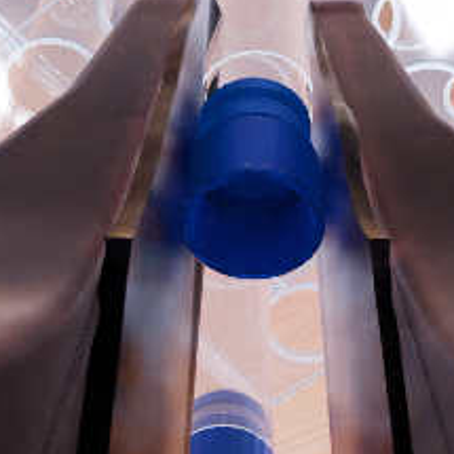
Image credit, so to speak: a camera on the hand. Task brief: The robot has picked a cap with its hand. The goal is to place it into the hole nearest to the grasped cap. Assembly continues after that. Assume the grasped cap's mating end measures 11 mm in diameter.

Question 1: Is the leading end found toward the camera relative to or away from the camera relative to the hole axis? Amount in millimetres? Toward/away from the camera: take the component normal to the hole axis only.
0.6 mm toward
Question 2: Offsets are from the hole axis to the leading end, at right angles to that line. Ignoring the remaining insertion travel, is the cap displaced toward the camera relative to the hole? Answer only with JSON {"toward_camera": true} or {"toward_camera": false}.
{"toward_camera": true}
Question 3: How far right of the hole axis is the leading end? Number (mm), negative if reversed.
-0.1
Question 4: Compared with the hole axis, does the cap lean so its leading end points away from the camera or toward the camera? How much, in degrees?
4° toward
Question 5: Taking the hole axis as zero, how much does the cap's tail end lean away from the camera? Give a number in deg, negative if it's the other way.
4
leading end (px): (254, 114)
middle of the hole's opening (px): (256, 102)
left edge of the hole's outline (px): (200, 101)
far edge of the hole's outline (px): (255, 149)
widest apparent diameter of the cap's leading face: 110 px
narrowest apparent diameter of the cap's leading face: 89 px
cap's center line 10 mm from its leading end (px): (253, 178)
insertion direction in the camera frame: [0.03, -0.44, 0.90]
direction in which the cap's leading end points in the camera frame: [0.03, -0.50, 0.86]
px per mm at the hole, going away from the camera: 8.4
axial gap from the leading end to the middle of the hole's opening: 3.3 mm
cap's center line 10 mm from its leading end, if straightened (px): (253, 172)
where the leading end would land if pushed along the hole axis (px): (254, 97)
